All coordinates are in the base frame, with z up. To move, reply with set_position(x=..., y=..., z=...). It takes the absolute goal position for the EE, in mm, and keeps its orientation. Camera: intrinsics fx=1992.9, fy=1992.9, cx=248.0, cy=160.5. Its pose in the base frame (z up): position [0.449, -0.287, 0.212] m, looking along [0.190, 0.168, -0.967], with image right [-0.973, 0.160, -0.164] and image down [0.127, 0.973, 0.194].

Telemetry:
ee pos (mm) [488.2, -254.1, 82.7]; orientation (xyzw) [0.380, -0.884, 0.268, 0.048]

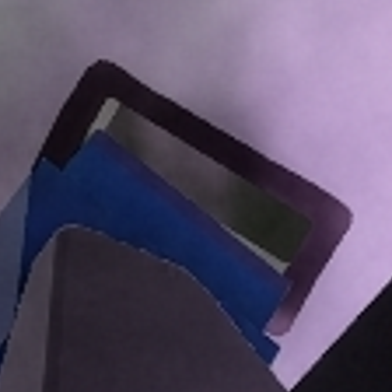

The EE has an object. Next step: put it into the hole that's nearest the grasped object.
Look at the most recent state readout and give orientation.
[0.380, -0.884, 0.268, 0.048]
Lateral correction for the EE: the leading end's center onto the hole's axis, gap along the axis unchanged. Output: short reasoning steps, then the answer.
Now at [488.2, -254.1, 82.7]
Move by [0.5, -0.8, 0.0]
x: 488.2 + 0.5 = 488.7
y: -254.1 - 0.8 = -254.9
z: 82.7 + 0.0 = 82.7
Final answer: set_position(x=488.7, y=-254.9, z=82.7)
